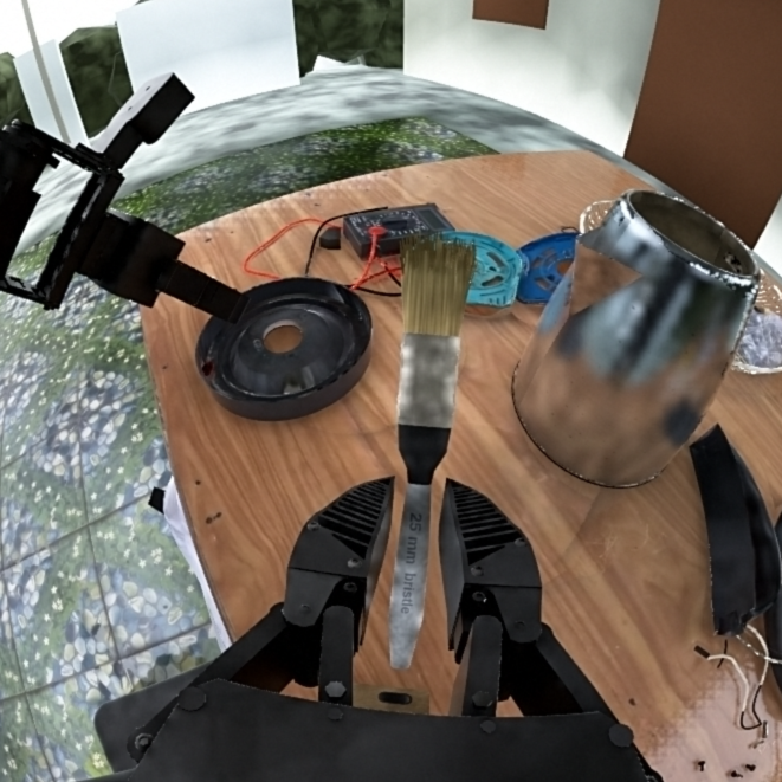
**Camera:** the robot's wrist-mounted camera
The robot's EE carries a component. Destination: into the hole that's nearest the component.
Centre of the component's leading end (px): (400, 664)
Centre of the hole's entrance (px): (395, 698)
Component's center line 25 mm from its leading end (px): (404, 625)
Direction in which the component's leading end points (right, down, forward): [-0.07, 0.98, 0.19]
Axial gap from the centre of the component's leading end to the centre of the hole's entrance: 20 mm
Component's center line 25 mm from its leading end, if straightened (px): (405, 620)

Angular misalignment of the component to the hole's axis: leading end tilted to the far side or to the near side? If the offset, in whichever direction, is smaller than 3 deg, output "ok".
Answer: Far side

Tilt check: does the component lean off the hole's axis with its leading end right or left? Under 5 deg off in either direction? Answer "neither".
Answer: neither
